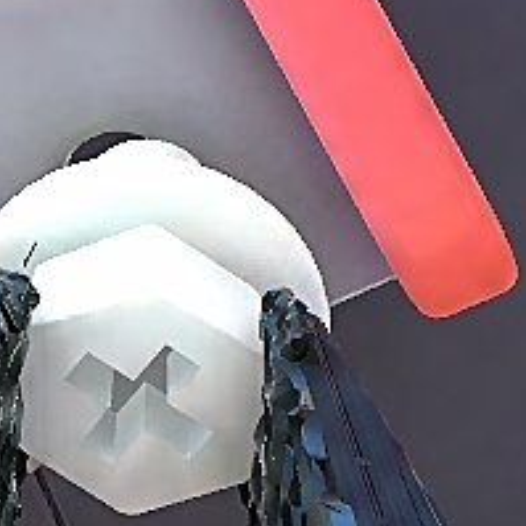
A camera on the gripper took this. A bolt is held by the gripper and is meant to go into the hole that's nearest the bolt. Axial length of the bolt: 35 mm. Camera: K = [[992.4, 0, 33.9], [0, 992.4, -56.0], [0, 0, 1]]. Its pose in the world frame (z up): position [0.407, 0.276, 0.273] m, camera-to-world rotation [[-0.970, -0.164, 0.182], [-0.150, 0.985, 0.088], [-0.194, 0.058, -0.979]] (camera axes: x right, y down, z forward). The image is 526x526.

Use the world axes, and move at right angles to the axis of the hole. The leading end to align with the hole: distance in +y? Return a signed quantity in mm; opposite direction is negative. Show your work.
Move right ≈ -3.1 mm, along [-0.99, 0.13, 0.00]
Move away from the camera ≈ 3.6 mm, along [0.13, 0.99, 0.00]
y: -3.1 × 0.13 + 3.6 × 0.99 = 3.2 mm
Final answer: 3.2
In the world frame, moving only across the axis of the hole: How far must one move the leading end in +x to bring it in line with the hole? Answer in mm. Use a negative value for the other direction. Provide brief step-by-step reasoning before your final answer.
Move right ≈ -3.1 mm, along [-0.99, 0.13, 0.00]
Move away from the camera ≈ 3.6 mm, along [0.13, 0.99, 0.00]
x: -3.1 × -0.99 + 3.6 × 0.13 = 3.5 mm
Final answer: 3.5
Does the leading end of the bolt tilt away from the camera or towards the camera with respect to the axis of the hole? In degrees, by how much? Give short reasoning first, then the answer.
Leading end at [149, 187]
30 mm back along its center line: [144, 361]
If it were straight, that would be at [122, 289]
The difference has a component of 62.9 px away from the camera
At about 10.9 px/mm, that's 62.9 / 10.9 = 5.8 mm
Its back end leans asin(5.8 / 30) = 11° that way, so its leading end points towards the camera
Final answer: towards, 11°
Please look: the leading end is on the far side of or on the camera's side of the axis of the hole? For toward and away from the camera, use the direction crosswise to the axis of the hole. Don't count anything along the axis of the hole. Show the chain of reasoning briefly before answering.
Leading end at [149, 187], hole at [119, 195]
Gap along the axis ≈ 4.6 mm
Pushed straight in, it lands at [152, 176]
Its miss has a component of 28.8 px towards the camera
Scale that way ≈ 7.96 px/mm
Offset = 28.8 / 7.96 = 3.6 mm
Final answer: camera's side
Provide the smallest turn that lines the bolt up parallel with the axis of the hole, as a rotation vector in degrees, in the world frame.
[12, 6, 0]
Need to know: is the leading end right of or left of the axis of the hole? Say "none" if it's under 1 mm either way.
right
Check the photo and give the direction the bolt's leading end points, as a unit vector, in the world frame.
[0.10, -0.21, -0.97]
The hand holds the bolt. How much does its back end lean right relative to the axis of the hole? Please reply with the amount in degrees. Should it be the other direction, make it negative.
7
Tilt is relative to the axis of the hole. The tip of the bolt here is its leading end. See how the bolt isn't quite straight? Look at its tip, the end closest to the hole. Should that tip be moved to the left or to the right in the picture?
Right
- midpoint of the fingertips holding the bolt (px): [142, 333]
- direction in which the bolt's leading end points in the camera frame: [0.13, -0.28, 0.95]
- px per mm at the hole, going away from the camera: 7.9
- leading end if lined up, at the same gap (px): [115, 207]
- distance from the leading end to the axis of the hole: 4.8 mm
